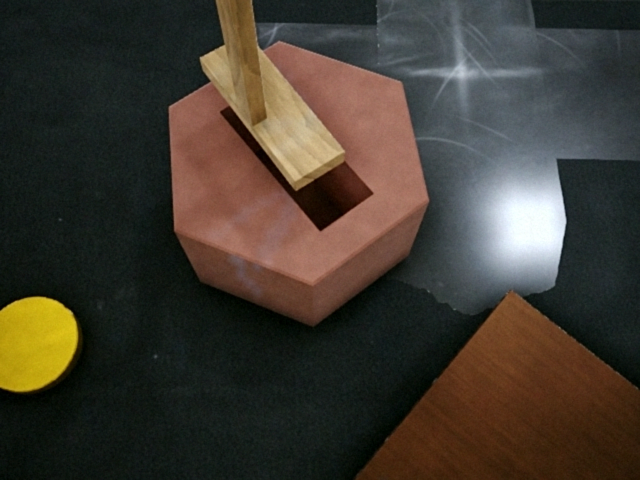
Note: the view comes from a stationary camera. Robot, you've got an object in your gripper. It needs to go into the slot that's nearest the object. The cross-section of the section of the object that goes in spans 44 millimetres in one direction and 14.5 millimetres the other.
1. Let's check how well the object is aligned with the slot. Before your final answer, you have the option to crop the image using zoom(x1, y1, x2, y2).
zoom(110, 0, 500, 390)
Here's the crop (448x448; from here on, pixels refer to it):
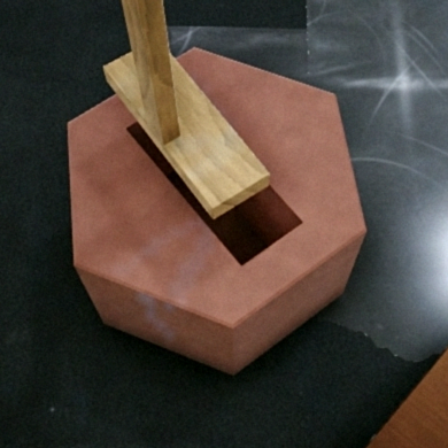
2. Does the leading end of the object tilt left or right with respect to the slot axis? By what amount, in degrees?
0 deg
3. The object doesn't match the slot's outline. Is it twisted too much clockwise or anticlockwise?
clockwise
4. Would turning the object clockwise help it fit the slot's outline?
No.
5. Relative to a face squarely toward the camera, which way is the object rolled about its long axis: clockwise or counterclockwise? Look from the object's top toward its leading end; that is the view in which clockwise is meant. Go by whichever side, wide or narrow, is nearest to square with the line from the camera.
Counterclockwise
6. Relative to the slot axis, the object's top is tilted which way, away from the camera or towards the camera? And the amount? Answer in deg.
0 deg
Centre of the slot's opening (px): [211, 174]
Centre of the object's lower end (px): [185, 131]
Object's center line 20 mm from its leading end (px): [177, 72]
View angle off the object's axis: 35 deg
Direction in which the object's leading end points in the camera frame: [0.00, 0.39, 0.92]
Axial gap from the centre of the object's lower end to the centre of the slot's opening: 19 mm
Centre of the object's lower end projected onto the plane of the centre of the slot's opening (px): [190, 176]
